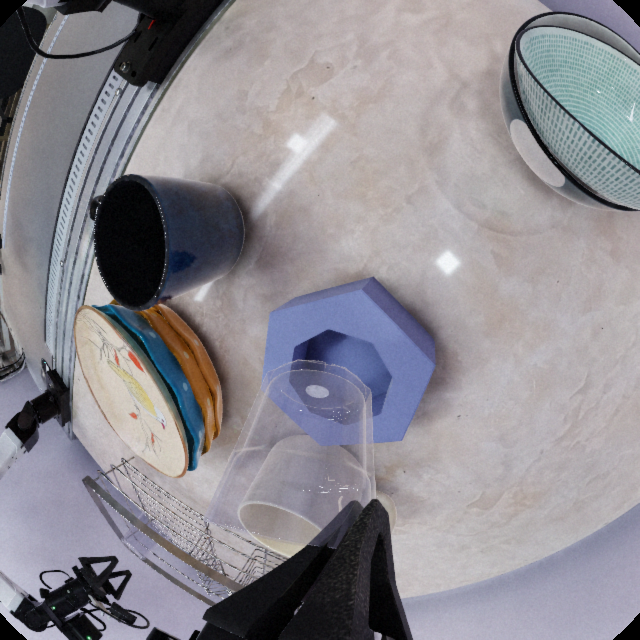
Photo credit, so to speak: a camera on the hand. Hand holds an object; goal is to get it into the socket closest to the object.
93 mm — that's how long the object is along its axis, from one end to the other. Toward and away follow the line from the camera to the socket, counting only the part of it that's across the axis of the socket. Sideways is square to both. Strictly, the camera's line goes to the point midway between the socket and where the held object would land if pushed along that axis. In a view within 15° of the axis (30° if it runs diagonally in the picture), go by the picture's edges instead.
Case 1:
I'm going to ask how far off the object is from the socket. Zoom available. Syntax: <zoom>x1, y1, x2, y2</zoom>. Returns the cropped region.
<zoom>140, 270, 500, 630</zoom>
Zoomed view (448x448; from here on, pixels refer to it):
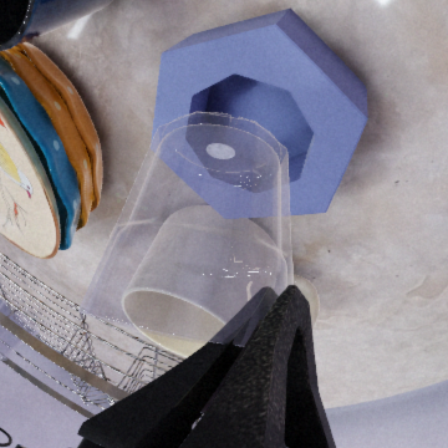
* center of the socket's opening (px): (246,138)
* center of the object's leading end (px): (221,147)
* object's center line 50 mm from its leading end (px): (203,243)
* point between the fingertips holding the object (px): (285,297)
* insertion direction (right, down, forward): [0.33, -0.31, 0.89]
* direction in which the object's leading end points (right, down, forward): [0.15, -0.71, 0.69]
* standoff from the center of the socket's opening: 14 mm
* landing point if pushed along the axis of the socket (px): (230,133)
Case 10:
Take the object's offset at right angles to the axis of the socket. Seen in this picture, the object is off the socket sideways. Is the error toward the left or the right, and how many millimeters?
Toward the left, 9 mm
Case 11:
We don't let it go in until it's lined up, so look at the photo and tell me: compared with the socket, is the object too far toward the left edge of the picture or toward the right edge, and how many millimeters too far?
Toward the left edge, 9 mm
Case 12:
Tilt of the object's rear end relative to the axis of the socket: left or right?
right
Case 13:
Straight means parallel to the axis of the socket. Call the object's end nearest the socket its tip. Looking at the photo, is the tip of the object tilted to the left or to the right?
To the left.
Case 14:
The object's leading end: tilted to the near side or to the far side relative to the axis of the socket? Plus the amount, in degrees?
near side, 20 degrees
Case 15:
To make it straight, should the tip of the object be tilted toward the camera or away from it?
The tip should be tilted 20° away from the camera.
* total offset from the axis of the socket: 9 mm
